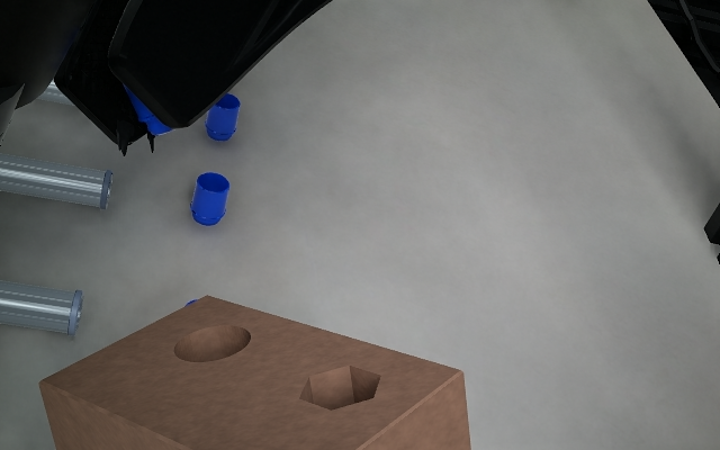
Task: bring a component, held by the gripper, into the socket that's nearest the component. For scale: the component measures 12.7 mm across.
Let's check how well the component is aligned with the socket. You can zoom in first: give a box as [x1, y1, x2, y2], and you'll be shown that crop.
[0, 30, 420, 450]
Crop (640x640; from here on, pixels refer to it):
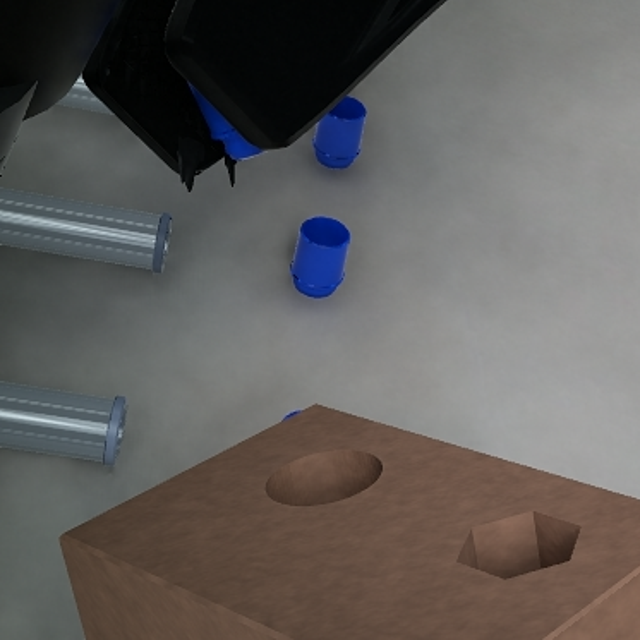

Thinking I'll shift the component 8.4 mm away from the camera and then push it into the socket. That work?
No. That move goes the wrong way. Tilt the component's back end 15 degrees right and 4 degrees towards the camera, pivoting on its leading end. Move the component 8.4 mm towards the camera. Then push it straight in.

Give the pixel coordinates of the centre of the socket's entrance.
[324, 477]

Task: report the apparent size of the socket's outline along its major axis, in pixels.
119 px

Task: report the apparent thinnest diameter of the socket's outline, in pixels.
51 px

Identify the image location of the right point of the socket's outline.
[382, 464]

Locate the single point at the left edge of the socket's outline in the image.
[265, 489]

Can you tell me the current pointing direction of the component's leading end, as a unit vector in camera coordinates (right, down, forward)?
[0.38, 0.87, 0.32]

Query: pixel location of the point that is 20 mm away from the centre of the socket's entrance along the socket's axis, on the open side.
[299, 353]

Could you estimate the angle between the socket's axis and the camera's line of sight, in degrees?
64 degrees

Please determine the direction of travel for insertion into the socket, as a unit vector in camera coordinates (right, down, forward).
[0.12, 0.93, 0.35]

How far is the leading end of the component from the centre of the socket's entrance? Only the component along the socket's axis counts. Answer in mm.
48.8 mm

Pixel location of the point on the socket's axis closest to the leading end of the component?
[262, 161]

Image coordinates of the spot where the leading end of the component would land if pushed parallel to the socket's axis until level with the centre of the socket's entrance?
[325, 452]
